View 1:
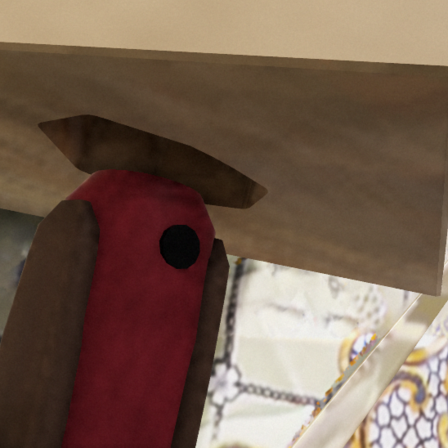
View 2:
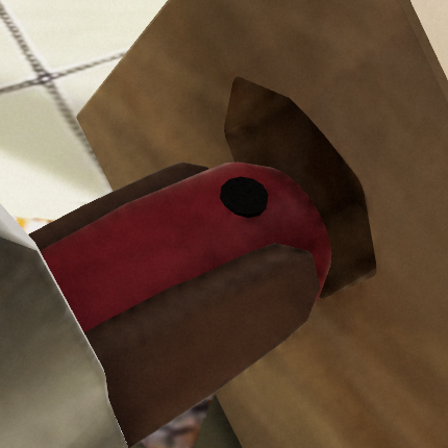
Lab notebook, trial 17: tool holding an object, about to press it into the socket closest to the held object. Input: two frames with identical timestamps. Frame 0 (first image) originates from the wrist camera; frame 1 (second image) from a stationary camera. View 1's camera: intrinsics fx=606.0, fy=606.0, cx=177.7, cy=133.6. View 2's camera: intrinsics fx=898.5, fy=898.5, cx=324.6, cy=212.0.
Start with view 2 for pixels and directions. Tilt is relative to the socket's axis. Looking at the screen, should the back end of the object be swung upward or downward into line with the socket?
upward

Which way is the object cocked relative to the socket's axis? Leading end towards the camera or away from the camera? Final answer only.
Away

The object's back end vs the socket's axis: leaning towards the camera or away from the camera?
Towards

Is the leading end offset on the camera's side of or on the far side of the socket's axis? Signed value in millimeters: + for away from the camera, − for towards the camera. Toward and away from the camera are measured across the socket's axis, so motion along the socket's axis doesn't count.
1.9
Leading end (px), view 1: (148, 182)
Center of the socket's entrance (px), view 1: (150, 168)
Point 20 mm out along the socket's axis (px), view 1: (110, 298)
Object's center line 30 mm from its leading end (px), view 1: (102, 382)
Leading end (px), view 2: (294, 221)
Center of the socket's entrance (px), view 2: (293, 191)
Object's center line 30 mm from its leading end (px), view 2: (115, 325)
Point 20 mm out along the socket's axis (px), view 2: (173, 252)
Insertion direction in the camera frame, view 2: [0.79, -0.42, 0.46]
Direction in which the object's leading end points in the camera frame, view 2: [0.74, -0.43, 0.51]
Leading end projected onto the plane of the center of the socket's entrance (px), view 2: (301, 218)
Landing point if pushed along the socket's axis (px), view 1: (150, 175)
